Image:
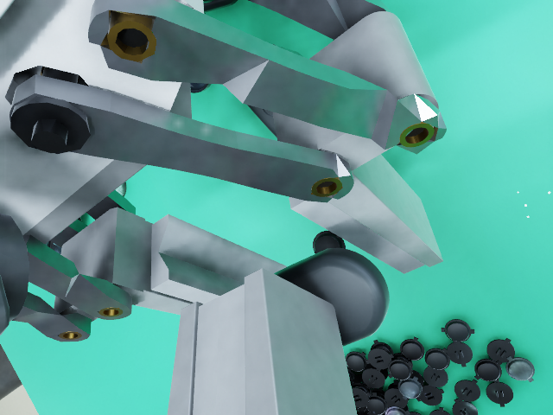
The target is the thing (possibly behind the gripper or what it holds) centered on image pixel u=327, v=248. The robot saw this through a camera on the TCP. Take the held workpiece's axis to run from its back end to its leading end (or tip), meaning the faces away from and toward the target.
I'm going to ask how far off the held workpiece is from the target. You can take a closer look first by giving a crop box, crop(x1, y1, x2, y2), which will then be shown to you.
crop(160, 160, 410, 410)
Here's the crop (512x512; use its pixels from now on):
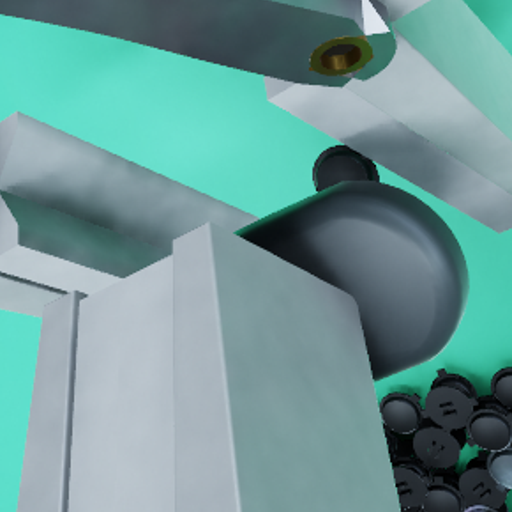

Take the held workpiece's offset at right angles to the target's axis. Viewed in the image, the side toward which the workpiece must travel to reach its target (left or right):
Left

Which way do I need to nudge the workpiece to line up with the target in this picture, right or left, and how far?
Left, 9 mm

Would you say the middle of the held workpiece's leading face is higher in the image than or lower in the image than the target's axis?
Higher

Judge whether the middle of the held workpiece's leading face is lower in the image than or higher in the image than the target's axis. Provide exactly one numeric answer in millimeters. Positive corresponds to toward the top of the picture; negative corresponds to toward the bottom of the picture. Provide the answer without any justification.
5

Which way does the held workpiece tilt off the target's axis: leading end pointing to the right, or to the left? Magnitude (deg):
Right, 2°

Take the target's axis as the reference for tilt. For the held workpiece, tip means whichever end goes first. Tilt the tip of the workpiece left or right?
Left

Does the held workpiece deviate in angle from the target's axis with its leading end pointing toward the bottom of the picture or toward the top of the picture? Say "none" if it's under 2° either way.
none
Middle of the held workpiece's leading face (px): (283, 309)
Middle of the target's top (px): (341, 182)
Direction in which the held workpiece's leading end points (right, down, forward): [0.42, -0.27, 0.87]
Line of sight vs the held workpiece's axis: 36°
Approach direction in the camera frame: [0.39, -0.28, 0.88]
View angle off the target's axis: 28°
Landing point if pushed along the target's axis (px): (394, 159)
